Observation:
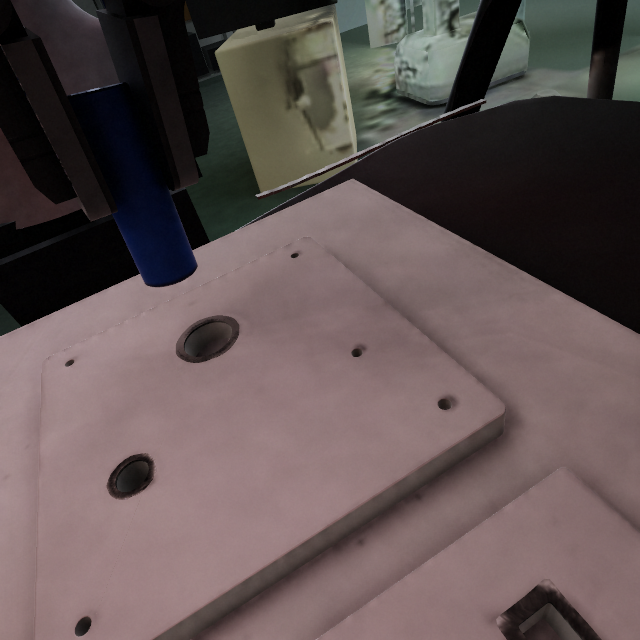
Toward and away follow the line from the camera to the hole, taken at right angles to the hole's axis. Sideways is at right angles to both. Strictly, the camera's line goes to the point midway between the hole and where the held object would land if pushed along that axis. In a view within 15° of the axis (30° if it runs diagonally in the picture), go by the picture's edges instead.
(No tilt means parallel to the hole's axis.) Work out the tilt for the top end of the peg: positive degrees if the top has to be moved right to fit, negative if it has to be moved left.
-5.3°
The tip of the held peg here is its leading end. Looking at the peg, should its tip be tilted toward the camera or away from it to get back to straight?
away
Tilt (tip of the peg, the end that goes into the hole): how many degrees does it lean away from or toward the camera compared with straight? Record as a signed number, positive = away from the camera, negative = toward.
-5.4°
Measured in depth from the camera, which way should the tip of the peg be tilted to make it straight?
Away from the camera
